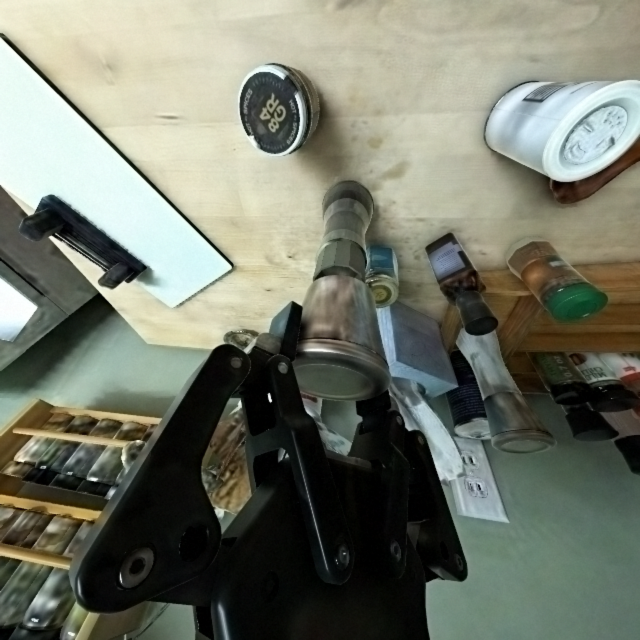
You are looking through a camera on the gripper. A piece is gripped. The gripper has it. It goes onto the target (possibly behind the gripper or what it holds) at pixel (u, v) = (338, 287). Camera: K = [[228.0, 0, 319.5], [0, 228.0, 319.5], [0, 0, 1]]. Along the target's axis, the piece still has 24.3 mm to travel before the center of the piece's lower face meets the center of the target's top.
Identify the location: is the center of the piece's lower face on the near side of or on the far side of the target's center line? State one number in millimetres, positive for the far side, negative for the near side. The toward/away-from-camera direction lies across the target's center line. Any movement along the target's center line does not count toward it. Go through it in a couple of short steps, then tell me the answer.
Leading end at x=339, y=300, target at x=338, y=287
Gap along the axis ≈ 24.3 mm
Pushed straight on, it lands at x=341, y=280
Its miss has a component of 7.5 px to the near side
Scale that way ≈ 1.03 px/mm
Offset = 7.5 / 1.03 = 7.3 mm
Answer: -7.3

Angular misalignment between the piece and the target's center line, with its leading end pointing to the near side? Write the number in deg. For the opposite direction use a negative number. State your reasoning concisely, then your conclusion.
If it were straight, the piece would be seen about 41° from end-on
It's seen about 48° from end-on
Its back end leans 48 - 41 = 7° to the far side, so its leading end points to the near side
Answer: 7

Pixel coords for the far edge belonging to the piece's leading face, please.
x=337, y=320

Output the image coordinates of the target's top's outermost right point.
x=365, y=289

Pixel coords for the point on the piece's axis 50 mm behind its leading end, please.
x=332, y=364

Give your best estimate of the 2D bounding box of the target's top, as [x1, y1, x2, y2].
[312, 264, 364, 306]

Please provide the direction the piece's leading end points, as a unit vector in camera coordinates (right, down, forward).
[0.14, -0.79, 0.59]

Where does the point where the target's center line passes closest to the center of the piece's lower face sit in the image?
x=336, y=307

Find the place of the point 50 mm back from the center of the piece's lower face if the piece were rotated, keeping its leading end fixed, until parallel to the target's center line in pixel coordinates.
x=334, y=359
